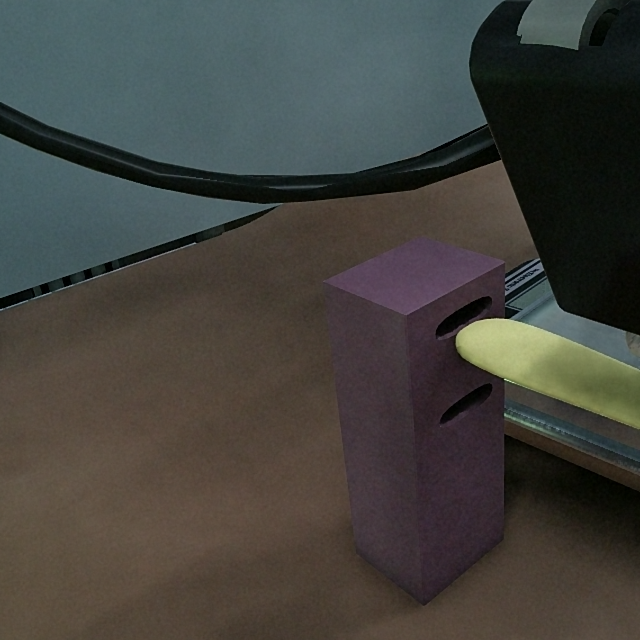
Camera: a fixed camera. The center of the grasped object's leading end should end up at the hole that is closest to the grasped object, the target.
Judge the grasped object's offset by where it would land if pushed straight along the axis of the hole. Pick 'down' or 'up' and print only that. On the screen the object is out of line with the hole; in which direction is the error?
down
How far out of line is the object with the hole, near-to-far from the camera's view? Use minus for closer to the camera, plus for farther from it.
+2 mm
